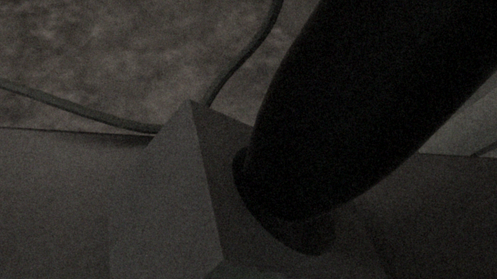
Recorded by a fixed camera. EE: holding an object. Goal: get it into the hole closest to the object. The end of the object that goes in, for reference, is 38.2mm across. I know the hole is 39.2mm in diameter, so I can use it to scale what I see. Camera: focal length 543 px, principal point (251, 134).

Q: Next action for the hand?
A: Tilt the object's back end 6° down in the image and 12° farther from the camera, pivoting on its leading end. Move the object 2.8 mm down in the image and 5.0 mm farther from the camera. Then push it straight in.
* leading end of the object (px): (281, 188)
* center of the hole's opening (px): (285, 197)
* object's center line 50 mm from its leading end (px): (386, 57)
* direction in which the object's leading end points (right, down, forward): [-0.44, 0.65, 0.62]
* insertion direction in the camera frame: [-0.62, 0.64, 0.46]
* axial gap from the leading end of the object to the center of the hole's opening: 3.6 mm
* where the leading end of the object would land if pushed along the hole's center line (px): (272, 196)
